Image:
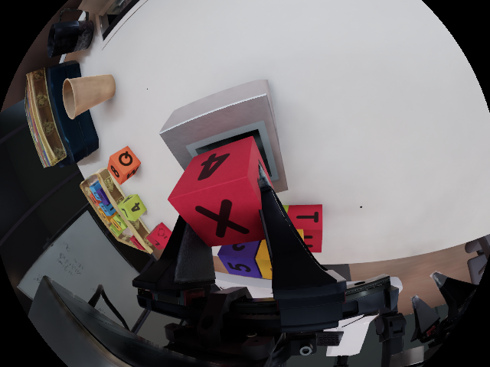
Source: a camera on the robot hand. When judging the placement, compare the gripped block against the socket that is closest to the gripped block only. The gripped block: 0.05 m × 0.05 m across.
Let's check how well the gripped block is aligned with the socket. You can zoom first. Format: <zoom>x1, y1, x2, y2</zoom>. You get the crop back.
<zoom>150, 90, 320, 260</zoom>
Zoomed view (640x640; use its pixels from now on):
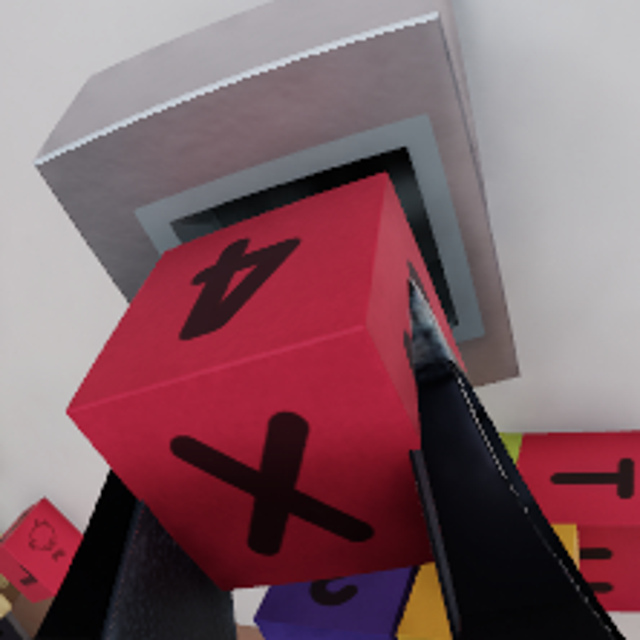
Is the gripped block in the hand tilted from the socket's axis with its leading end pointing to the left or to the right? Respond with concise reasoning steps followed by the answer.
Leading end at [318, 311]
50 mm back along its center line: [274, 492]
If it were straight, that would be at [327, 519]
The difference has a component of 49.8 px to the left
At about 6.29 px/mm, that's 49.8 / 6.29 = 7.9 mm
Its back end leans asin(7.9 / 50) = 9° that way, so its leading end points to the right
=> right
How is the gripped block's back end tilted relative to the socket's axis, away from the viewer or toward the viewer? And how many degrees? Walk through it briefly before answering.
If it were straight, the gripped block would be seen about 42° from end-on
It's seen about 35° from end-on
Its back end leans 42 - 35 = 7° toward the viewer, so its leading end points away from the viewer
=> toward, 7 degrees
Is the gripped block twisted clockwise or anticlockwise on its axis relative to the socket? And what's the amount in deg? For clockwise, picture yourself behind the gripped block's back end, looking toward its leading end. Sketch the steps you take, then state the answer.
Across its leading end, its midline runs from [219, 341] to [430, 278]
Matched to the socket, that would run from [214, 333] to [433, 287]
So it's rolled about 5° anticlockwise
=> anticlockwise, 5 degrees
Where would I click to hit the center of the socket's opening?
[324, 276]
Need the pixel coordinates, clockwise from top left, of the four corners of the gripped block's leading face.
[163, 250], [386, 169], [466, 370], [268, 418]
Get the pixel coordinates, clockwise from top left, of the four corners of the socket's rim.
[168, 222], [406, 145], [459, 325], [263, 377]
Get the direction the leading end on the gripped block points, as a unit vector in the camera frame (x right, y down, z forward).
[0.09, -0.61, 0.79]
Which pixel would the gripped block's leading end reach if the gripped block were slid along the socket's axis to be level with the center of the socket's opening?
[317, 283]
